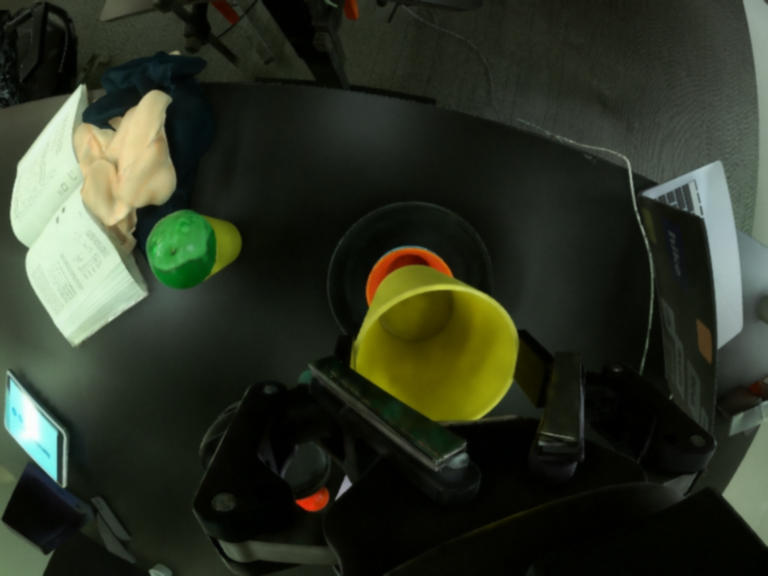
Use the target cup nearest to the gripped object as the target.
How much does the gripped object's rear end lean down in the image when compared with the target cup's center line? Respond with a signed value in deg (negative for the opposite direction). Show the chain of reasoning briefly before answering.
Leading end at [414, 304]
50 mm back along its center line: [426, 336]
If it were straight, that would be at [417, 328]
The difference has a component of 9.0 px down in the image
At about 1.8 px/mm, that's 9.0 / 1.8 = 5.0 mm
Its rear end leans asin(5.0 / 50) = 6° that way, so its leading end points up in the image
Answer: +6
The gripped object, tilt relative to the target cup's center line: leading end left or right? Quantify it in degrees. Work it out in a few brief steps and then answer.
Leading end at [414, 304]
50 mm back along its center line: [426, 336]
If it were straight, that would be at [417, 328]
The difference has a component of 9.6 px right
At about 1.89 px/mm, that's 9.6 / 1.89 = 5.1 mm
Its rear end leans asin(5.1 / 50) = 6° that way, so its leading end points left
Answer: left, 6°
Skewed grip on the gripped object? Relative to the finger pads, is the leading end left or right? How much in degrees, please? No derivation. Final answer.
0°
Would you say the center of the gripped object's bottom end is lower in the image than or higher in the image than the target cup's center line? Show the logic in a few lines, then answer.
Leading end at [414, 304], target cup at [411, 292]
Gap along the axis ≈ 71.7 mm
Pushed straight in, it lands at [412, 284]
Its miss has a component of 8.7 px up in the image
Scale that way ≈ 1.14 px/mm
Offset = 8.7 / 1.14 = 7.6 mm
Answer: higher
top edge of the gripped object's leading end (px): [416, 264]
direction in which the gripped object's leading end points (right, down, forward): [-0.05, -0.30, 0.95]
